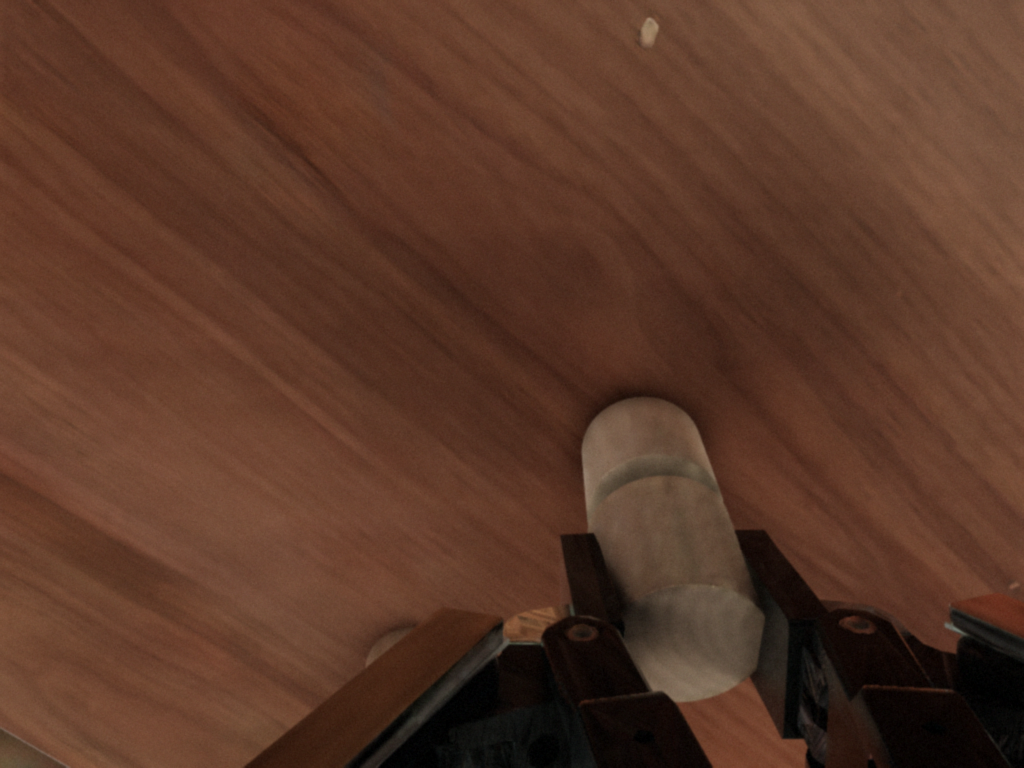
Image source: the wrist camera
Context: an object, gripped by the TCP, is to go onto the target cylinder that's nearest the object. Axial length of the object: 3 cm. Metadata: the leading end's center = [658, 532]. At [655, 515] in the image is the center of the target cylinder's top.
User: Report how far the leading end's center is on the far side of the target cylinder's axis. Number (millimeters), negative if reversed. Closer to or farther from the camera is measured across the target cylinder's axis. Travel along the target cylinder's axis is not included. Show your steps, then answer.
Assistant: Leading end at [658, 532], target cylinder at [655, 515]
Gap along the axis ≈ 8.6 mm
Pushed straight on, it lands at [653, 509]
Its miss has a component of 6.3 px closer to the camera
Scale that way ≈ 4.03 px/mm
Offset = 6.3 / 4.03 = 1.6 mm
So: -1.6

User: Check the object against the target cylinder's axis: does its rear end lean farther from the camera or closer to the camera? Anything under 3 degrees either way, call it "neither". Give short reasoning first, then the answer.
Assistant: Leading end at [658, 532]
20 mm back along its center line: [676, 603]
If it were straight, that would be at [671, 594]
The difference has a component of 10.0 px farther from the camera
At about 4.49 px/mm, that's 10.0 / 4.49 = 2.2 mm
Its rear end leans asin(2.2 / 20) = 6° that way, so its leading end points closer to the camera
So: farther
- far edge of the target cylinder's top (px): [667, 570]
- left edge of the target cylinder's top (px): [587, 528]
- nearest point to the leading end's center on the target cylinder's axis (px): [660, 538]
